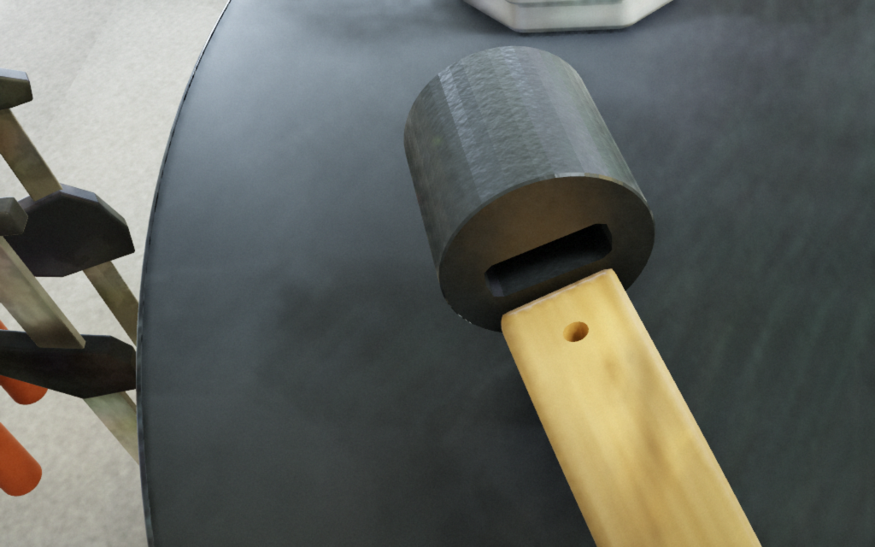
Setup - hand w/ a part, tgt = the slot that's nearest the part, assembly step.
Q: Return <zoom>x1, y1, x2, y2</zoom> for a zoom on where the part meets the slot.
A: <zoom>360, 77, 830, 547</zoom>
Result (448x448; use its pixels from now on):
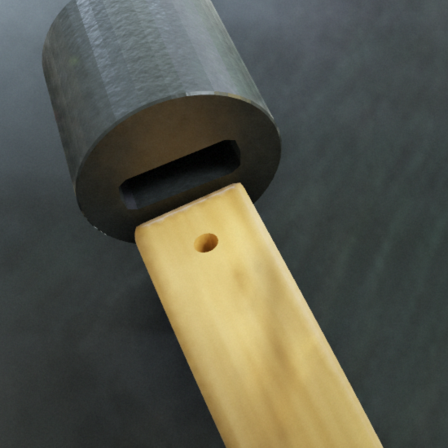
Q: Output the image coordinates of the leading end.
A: [187, 212]
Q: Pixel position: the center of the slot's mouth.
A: [180, 176]
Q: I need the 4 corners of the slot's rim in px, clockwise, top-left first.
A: [113, 184], [235, 135], [245, 167], [128, 213]
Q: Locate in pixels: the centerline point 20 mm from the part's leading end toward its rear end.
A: [221, 280]
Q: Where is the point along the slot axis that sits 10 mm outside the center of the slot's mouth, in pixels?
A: [193, 209]
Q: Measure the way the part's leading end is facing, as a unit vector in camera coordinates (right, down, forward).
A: [-0.26, -0.68, 0.69]
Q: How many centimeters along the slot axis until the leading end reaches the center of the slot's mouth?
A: 0.32 cm
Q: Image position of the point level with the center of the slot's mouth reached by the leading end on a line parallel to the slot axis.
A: [183, 202]
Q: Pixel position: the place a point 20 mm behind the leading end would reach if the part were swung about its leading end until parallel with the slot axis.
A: [214, 282]
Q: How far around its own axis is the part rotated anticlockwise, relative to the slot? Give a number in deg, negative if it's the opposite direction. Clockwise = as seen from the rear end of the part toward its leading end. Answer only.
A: -1.8
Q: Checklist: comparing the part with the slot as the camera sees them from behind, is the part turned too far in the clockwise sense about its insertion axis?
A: Yes
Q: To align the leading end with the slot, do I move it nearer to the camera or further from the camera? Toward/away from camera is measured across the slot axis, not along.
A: nearer
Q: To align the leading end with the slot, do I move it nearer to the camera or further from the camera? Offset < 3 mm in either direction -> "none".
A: nearer
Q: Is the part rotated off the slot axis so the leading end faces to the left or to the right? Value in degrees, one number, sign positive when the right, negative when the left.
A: -4.5
